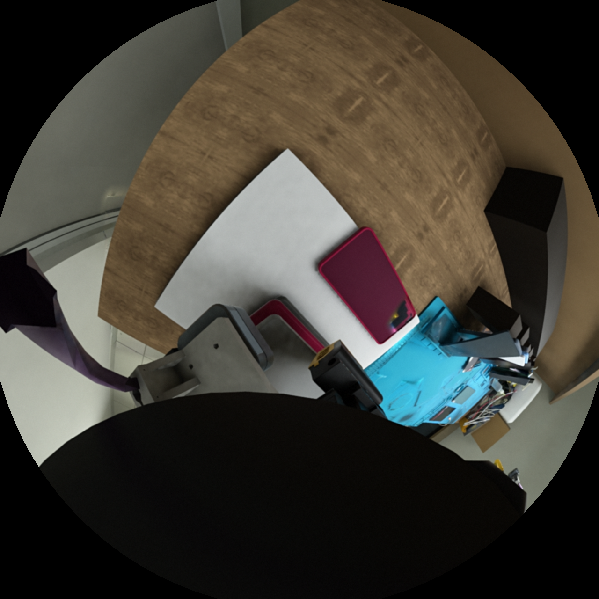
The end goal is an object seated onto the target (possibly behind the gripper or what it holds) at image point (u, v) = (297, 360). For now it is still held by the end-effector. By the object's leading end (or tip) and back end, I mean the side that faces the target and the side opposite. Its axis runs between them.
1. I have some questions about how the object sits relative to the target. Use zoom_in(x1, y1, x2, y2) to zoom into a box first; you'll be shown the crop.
zoom_in(140, 180, 400, 440)
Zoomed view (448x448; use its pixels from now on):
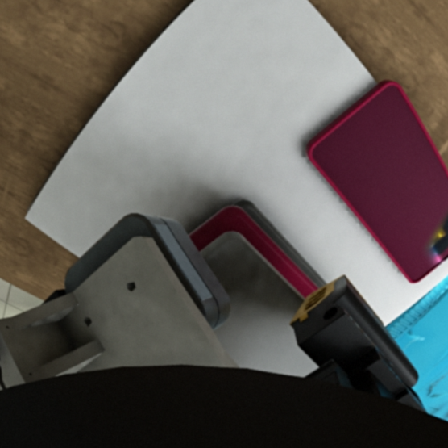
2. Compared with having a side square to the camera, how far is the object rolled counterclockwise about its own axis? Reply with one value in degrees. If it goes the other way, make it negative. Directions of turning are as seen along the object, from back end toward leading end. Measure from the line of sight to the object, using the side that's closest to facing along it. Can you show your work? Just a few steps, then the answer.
Across its leading end, its midline runs from (218, 366) to (311, 303)
Square to the camera, that would run from (207, 354) to (319, 317)
So it's rolled about 24° counterclockwise
Answer: 24
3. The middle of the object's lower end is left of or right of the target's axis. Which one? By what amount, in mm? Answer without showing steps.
left, 7.7 mm
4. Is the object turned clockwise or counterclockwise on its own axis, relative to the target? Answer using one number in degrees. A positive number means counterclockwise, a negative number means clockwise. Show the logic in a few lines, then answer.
Across its leading end, its midline runs from (218, 366) to (311, 303)
Matched to the target, that would run from (219, 366) to (310, 302)
So it's rolled about 1° clockwise
Answer: -1
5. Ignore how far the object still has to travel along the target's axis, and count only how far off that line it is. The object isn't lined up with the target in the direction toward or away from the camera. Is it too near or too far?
Too near
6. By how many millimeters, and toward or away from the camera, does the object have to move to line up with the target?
16.8 mm away from the camera.
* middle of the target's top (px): (270, 311)
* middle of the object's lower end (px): (263, 336)
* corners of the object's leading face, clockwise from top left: (128, 306), (232, 224), (361, 351), (282, 401)
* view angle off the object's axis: 49 deg
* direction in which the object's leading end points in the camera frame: [-0.26, -0.45, 0.85]
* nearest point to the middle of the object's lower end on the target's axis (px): (280, 351)
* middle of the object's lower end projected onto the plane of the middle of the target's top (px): (255, 296)
